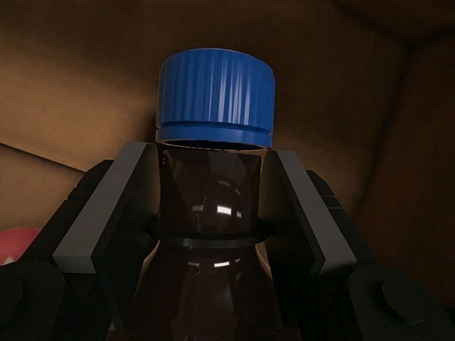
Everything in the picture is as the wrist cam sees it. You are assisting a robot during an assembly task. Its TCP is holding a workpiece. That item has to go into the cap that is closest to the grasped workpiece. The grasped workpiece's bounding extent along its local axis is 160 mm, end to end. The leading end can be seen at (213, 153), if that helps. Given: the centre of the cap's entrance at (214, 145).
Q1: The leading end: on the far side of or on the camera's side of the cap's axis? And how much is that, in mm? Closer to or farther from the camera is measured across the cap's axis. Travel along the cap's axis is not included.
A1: Unclear from this view: somewhere between 9.0 mm to the camera's side and 6.0 mm to the far side. A closer look or another angle would help.
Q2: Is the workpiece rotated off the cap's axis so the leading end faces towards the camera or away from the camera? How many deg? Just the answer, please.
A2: Towards, 0.1°
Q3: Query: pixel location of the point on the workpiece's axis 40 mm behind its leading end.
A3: (204, 303)
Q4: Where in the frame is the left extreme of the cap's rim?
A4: (164, 142)
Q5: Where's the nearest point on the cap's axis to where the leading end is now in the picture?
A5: (213, 153)
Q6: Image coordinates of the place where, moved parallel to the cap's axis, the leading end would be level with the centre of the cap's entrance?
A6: (213, 145)
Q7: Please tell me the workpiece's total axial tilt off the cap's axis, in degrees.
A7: 0.1°
